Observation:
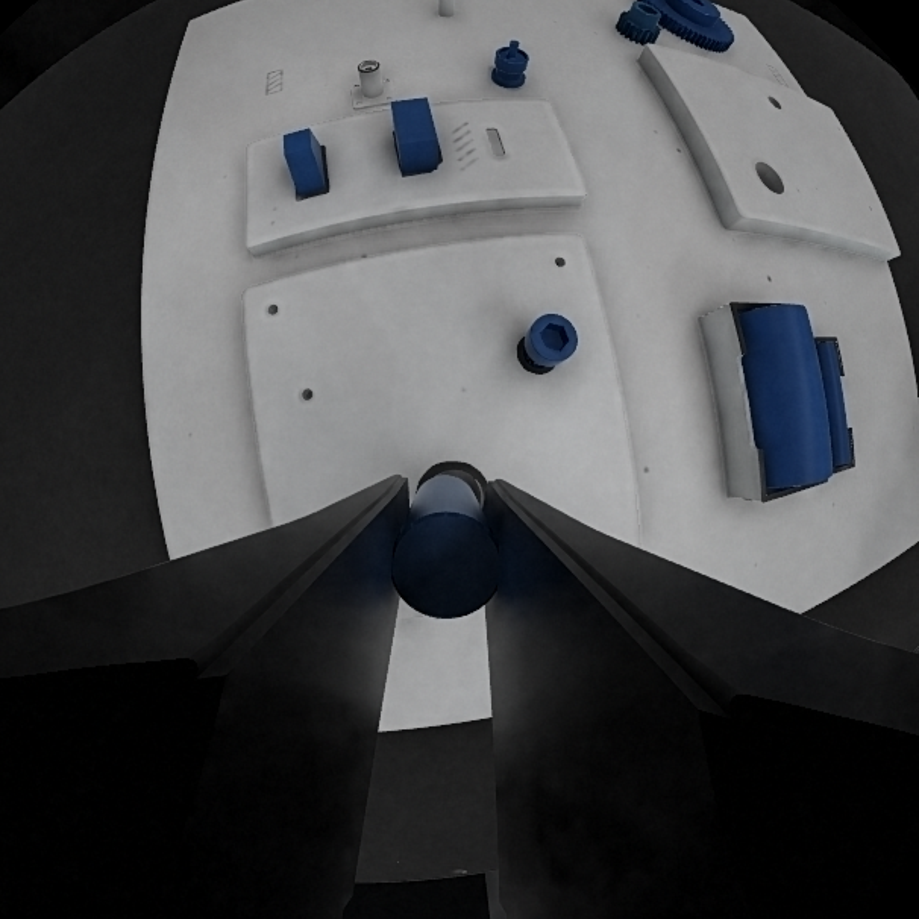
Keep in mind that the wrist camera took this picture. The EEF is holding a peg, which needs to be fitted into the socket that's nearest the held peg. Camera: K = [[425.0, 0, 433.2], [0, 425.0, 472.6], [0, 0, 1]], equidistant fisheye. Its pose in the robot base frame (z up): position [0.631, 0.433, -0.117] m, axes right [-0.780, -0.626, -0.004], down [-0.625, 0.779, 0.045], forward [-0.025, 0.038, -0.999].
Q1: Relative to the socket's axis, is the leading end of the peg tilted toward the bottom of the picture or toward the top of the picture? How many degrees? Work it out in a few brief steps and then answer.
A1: Leading end at (445, 506)
30 mm back along its center line: (445, 535)
If it were straight, that would be at (448, 525)
The difference has a component of 9.1 px toward the bottom of the picture
At about 5.32 px/mm, that's 9.1 / 5.32 = 1.7 mm
Its back end leans asin(1.7 / 30) = 3° that way, so its leading end points toward the top of the picture
So: 3° up
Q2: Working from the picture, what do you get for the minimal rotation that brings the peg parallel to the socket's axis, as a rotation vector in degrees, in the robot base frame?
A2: [3, 1, 0]
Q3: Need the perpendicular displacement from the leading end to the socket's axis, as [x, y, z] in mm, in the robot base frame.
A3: [-2.0, -1.9, 0.0]
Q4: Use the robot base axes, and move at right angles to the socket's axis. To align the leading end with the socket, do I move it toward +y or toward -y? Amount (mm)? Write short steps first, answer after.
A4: Move to the right ≈ 2.8 mm, along [-0.78, -0.63, 0.00]
Move toward the bottom of the picture ≈ -0.2 mm, along [-0.63, 0.78, 0.00]
y: 2.8 × -0.63 + -0.2 × 0.78 = -1.9 mm
So: 1.9 mm -y
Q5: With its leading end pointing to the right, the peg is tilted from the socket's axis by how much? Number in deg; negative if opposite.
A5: 1
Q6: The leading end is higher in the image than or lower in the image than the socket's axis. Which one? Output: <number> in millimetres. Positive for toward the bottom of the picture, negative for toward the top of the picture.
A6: 0.2
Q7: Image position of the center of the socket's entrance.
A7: (453, 499)
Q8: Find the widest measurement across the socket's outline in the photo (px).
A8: 60
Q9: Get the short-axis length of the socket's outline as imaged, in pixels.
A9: 59
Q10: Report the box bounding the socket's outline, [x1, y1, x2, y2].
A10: [424, 470, 483, 529]
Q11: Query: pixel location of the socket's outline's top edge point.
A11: (454, 469)
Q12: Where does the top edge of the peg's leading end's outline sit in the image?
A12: (445, 474)
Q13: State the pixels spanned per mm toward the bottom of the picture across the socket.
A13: 3.5
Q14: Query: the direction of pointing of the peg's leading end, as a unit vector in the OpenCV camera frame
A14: [0.02, -0.10, 0.99]
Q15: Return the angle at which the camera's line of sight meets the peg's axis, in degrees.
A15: 10
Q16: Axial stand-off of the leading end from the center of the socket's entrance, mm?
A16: Unclear from nearly end-on: probably 7 to 21 mm. A look from the side would settle it.
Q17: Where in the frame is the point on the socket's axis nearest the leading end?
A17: (456, 505)
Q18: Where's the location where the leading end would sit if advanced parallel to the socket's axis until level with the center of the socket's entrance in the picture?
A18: (444, 500)
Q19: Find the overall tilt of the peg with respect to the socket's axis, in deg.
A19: 3
